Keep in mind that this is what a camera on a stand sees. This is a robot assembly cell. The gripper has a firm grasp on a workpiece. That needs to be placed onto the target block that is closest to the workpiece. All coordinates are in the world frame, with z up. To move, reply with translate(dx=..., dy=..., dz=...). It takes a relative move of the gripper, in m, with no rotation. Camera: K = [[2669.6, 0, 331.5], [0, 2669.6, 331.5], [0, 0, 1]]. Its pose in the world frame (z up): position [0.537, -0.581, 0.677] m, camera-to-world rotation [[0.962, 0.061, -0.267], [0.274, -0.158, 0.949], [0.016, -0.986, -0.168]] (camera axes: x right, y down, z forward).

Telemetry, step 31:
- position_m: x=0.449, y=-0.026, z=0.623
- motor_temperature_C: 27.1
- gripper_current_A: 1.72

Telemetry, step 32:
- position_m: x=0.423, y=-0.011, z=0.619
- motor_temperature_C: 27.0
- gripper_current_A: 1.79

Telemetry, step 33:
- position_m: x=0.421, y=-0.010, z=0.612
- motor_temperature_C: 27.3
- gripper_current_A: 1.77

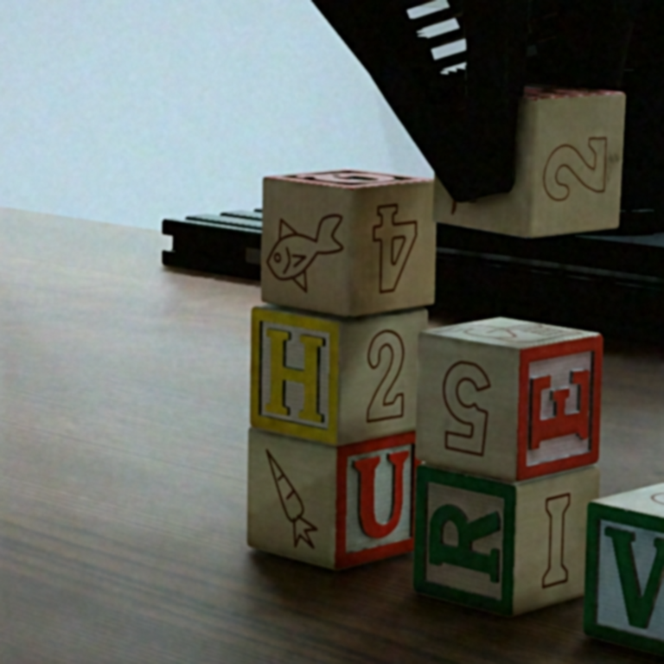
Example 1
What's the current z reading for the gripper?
0.612 m
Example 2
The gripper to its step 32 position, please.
translate(dx=0.002, dy=-0.001, dz=0.007)
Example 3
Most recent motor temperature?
27.3 C
